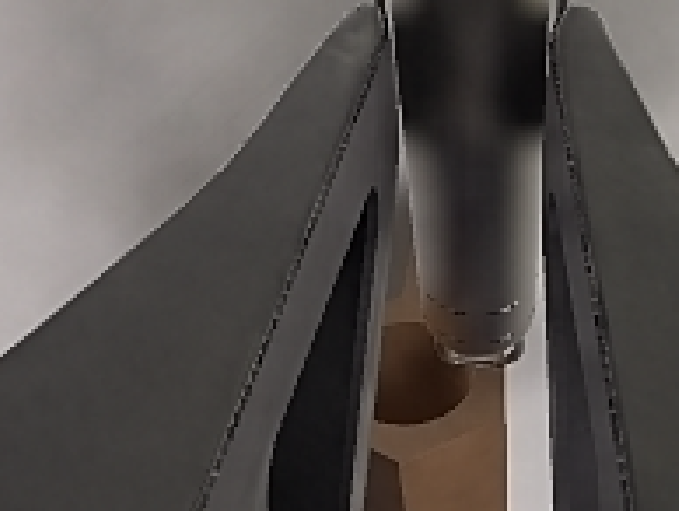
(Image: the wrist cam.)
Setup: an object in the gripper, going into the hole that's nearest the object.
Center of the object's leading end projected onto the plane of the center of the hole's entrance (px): [480, 366]
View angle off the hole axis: 37.8 deg
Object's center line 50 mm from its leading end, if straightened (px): [469, 104]

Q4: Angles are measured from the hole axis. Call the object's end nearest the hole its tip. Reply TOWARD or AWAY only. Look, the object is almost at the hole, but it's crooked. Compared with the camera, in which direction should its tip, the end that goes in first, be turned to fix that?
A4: TOWARD

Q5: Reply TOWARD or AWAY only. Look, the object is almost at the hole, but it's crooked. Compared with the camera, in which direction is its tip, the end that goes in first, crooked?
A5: AWAY
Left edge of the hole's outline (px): [338, 375]
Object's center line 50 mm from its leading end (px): [474, 161]
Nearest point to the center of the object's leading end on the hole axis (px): [406, 370]

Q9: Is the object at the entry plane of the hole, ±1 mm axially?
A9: Yes
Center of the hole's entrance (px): [406, 371]
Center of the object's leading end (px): [480, 365]
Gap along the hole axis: 0 mm
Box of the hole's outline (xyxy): [339, 321, 474, 425]
